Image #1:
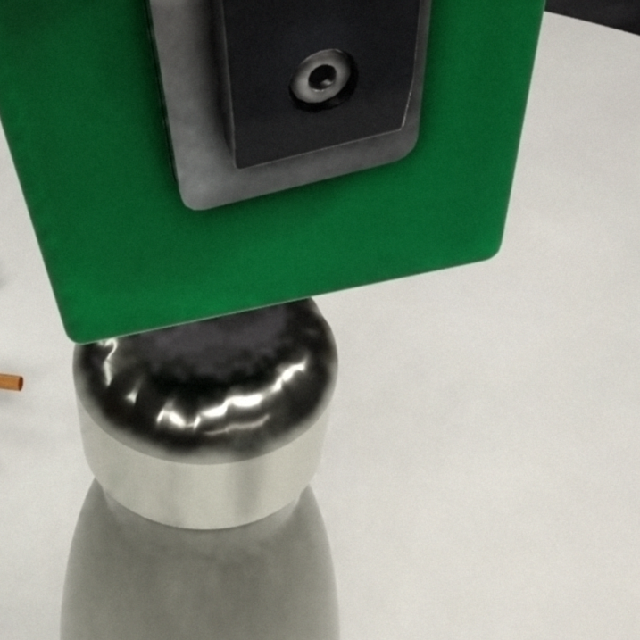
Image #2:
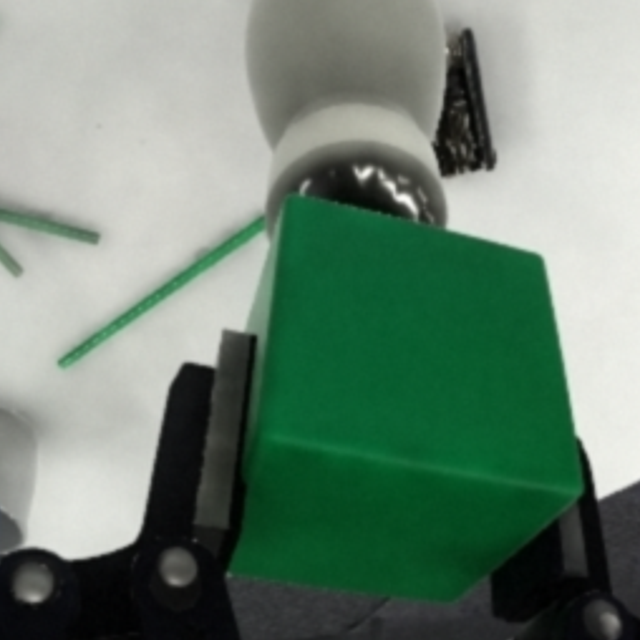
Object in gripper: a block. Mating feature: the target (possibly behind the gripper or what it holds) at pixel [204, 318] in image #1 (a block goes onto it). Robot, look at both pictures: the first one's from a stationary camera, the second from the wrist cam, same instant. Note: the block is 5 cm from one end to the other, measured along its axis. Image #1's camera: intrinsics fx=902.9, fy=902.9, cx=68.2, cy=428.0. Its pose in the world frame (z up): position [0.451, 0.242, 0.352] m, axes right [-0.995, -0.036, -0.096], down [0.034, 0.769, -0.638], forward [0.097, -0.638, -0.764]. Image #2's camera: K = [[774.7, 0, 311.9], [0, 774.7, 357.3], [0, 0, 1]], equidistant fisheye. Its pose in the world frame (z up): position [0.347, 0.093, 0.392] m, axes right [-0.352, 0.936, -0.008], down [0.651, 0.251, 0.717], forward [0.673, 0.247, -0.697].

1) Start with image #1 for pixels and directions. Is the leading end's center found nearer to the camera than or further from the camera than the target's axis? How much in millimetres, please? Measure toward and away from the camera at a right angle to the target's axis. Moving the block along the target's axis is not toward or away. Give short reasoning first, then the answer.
Image #1: leading end at (240, 187), target at (204, 318)
Image #2: leading end at (379, 308), target at (358, 243)
Let g be the gap along the axis, d the offset away from image #1's camera, and s the offset to the right in image #1
s ≈ 4.3 mm
In image #1 it looks 17.2 mm out along the axis: 0.73 g + 0.69 d - 0.01 s = 17.2
In image #2 it looks 12.9 mm out along the axis: 0.61 g - 0.41 d - 0.68 s = 12.9
Solving: g = 25.0 mm, d = -1.4 mm
=> Nearer, 1.4 mm
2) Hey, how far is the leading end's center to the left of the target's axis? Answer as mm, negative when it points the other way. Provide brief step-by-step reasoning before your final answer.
Leading end at (240, 187), target at (204, 318)
Gap along the axis ≈ 25.1 mm
Pushed straight on, it lands at (232, 324)
Its miss has a component of 28.0 px to the right
Scale that way ≈ 6.53 px/mm
Offset = 28.0 / 6.53 = 4.3 mm
=> -4.3
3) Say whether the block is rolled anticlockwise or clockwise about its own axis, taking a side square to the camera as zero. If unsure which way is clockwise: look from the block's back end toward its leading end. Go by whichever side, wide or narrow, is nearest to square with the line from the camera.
Anticlockwise
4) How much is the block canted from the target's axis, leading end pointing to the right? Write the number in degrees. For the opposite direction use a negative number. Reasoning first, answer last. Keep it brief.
Leading end at (240, 187)
10 mm back along its center line: (234, 121)
If it were straight, that would be at (243, 120)
The difference has a component of 9.8 px to the left
At about 8.15 px/mm, that's 9.8 / 8.15 = 1.2 mm
Its back end leans asin(1.2 / 10) = 7° that way, so its leading end points to the right
=> 7
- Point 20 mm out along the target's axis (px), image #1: (207, 213)
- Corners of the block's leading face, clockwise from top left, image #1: (48, 132), (376, 54), (503, 264), (70, 353)
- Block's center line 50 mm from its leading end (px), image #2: (377, 541)
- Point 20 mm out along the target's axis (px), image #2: (361, 303)
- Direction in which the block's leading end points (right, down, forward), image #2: [0.05, -0.79, 0.61]
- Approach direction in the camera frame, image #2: [0.01, -0.72, 0.70]
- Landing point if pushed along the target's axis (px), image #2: (372, 232)
